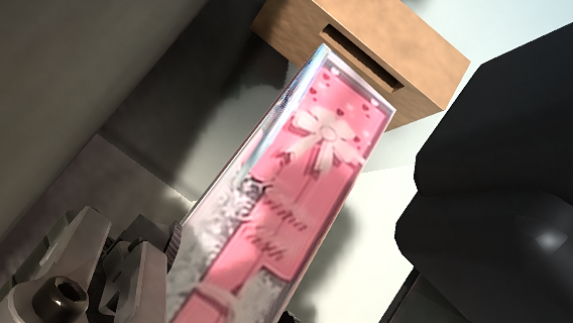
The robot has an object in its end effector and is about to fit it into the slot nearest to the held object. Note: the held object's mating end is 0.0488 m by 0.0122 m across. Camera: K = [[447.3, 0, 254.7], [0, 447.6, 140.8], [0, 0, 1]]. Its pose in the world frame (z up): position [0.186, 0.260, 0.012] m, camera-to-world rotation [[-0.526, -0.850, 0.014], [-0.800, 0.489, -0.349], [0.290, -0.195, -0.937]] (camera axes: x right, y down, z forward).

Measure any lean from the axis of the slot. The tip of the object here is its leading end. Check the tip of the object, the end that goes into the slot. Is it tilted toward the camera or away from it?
Away from it
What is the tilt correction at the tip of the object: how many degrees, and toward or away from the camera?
11° toward the camera
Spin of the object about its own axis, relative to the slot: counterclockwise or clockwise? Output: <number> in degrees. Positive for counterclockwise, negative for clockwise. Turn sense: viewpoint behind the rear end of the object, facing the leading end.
-1
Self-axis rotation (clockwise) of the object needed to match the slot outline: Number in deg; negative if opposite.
-1
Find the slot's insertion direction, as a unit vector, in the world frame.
[0.37, -0.93, 0.00]
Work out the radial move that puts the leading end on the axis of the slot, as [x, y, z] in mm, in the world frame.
[1.8, 0.7, -3.9]
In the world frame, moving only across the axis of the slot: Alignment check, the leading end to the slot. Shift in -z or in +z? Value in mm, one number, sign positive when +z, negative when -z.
-3.9
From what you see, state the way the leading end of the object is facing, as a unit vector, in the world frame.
[0.32, -0.93, -0.18]
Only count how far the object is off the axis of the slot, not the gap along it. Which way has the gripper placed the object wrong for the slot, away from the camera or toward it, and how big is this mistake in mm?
Toward the camera, 3.4 mm.
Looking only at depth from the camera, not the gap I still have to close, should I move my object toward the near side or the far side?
Toward the far side.
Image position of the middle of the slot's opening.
[361, 59]
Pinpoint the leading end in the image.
[353, 81]
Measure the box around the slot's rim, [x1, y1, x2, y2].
[317, 22, 405, 93]
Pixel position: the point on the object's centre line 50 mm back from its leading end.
[306, 153]
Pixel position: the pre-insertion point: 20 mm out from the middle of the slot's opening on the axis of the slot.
[342, 88]
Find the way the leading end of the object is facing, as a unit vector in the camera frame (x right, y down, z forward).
[0.53, -0.69, 0.49]
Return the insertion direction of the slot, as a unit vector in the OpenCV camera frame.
[0.54, -0.77, 0.33]
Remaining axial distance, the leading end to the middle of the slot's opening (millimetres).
15.2 mm
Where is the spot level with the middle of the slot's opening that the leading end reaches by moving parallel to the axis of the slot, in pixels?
[368, 59]
